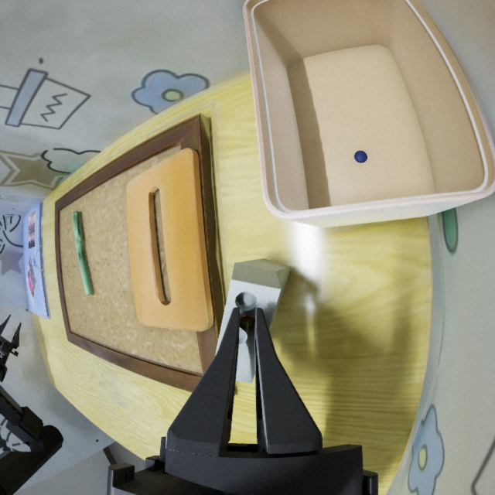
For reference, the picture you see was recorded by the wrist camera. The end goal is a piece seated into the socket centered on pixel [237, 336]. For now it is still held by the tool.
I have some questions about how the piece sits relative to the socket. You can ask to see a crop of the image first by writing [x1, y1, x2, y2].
[190, 260, 290, 360]
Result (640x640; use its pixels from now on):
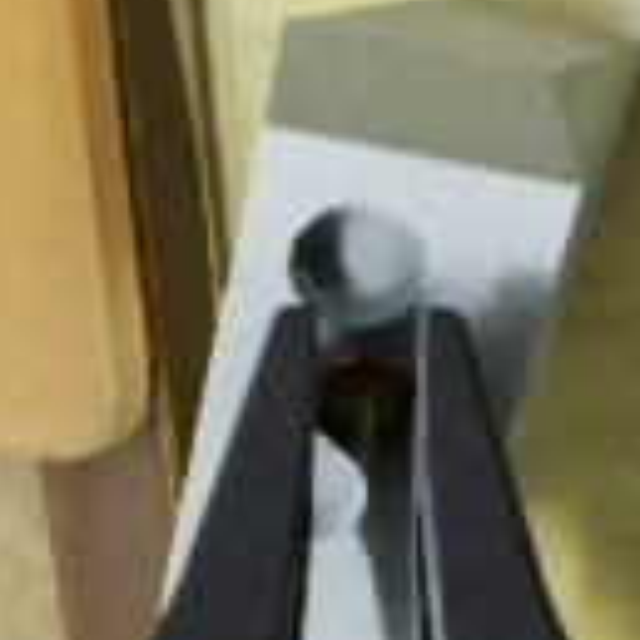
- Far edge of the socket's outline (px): [300, 542]

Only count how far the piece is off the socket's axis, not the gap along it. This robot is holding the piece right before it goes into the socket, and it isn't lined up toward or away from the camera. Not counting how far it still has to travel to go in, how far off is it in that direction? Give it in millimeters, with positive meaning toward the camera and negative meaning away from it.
+14 mm

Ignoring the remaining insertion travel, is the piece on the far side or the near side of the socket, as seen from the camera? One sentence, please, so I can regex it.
It is on the near side.
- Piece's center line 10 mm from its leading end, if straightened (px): [366, 447]
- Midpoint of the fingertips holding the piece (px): [368, 335]
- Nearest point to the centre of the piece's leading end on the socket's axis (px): [300, 509]
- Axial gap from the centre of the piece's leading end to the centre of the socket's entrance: 3 mm
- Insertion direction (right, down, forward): [0.00, -0.23, 0.97]
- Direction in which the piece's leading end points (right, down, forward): [0.01, -0.38, 0.92]
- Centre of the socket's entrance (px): [301, 492]
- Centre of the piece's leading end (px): [366, 388]

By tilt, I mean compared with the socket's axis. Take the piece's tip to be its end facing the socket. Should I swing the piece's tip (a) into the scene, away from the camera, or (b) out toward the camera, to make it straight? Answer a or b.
a

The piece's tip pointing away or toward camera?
toward
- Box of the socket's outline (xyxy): [237, 439, 366, 542]
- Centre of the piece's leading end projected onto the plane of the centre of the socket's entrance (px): [366, 372]
